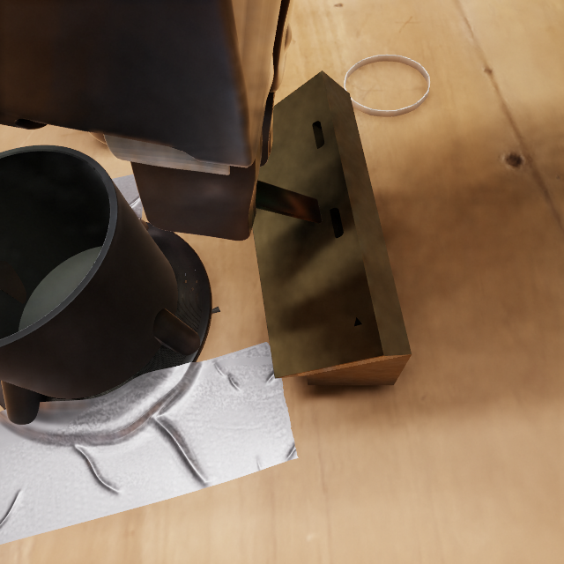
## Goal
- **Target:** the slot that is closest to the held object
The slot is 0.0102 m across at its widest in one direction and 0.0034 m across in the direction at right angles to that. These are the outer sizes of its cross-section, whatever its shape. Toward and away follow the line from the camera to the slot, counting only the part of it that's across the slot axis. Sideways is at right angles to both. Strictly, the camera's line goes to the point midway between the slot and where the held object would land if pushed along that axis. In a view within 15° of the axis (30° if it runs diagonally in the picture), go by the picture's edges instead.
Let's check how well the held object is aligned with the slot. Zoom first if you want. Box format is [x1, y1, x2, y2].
[220, 120, 360, 260]
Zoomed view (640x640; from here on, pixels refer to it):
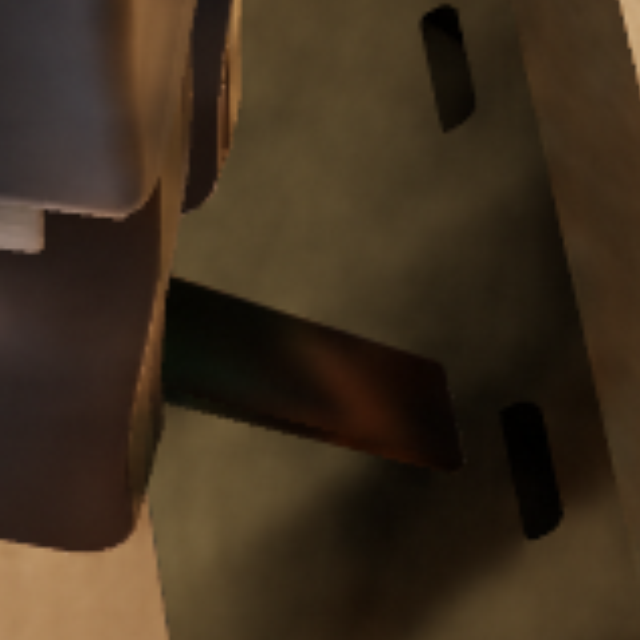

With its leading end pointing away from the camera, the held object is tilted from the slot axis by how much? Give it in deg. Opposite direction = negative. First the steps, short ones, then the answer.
If it were straight, the held object would be seen about 39° from end-on
It's seen about 43° from end-on
Its back end leans 43 - 39 = 4° farther from the camera, so its leading end points closer to the camera
Answer: -4

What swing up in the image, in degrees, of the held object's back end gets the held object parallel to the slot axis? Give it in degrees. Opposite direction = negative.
4

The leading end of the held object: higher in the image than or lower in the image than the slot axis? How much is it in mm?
1.2 mm higher

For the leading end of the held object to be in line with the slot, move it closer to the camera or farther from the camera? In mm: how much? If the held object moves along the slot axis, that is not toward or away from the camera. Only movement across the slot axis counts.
1.9 mm closer

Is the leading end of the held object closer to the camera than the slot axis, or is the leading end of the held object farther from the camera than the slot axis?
farther

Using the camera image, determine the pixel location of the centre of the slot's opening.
(531, 467)

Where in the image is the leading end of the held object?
(452, 417)

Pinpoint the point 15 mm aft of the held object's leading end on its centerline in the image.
(291, 371)

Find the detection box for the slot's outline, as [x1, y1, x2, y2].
[501, 401, 563, 540]

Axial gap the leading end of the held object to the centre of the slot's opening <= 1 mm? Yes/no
no

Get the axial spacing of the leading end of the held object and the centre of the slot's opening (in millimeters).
7.8

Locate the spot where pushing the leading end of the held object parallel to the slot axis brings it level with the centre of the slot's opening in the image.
(517, 443)
